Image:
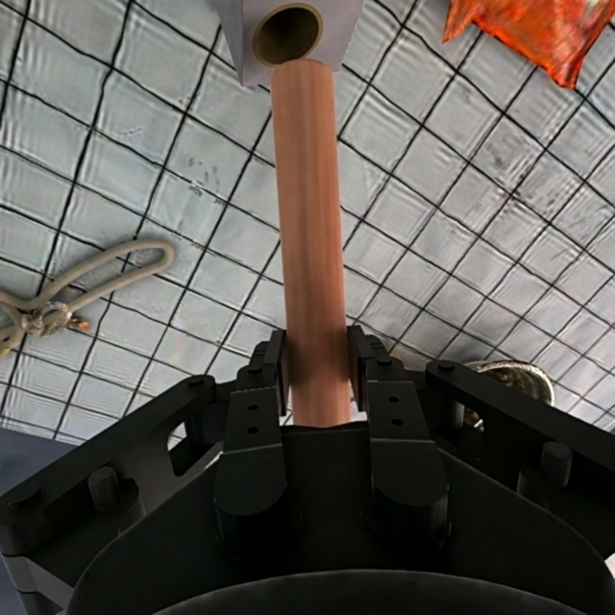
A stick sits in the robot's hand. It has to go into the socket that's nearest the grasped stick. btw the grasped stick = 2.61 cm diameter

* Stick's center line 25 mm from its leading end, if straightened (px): (320, 133)

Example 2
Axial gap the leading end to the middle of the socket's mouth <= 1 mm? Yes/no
No
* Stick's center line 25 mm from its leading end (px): (305, 140)

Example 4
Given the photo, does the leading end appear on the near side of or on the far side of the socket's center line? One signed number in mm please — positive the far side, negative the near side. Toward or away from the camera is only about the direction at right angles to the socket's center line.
-3.8

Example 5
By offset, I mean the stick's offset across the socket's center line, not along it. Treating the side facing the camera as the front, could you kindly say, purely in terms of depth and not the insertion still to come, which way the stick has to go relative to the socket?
Toward the back
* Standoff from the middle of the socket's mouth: 20.2 mm
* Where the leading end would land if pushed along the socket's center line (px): (286, 31)

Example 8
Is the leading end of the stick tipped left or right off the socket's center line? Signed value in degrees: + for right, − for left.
15

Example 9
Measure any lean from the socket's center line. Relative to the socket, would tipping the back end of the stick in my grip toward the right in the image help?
Yes

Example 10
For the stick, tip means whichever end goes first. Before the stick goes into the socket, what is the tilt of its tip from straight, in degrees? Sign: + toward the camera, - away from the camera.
+5°
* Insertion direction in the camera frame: [-0.31, -0.95, 0.04]
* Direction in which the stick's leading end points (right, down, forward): [-0.06, -0.99, -0.09]
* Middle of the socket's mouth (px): (287, 38)
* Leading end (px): (301, 76)
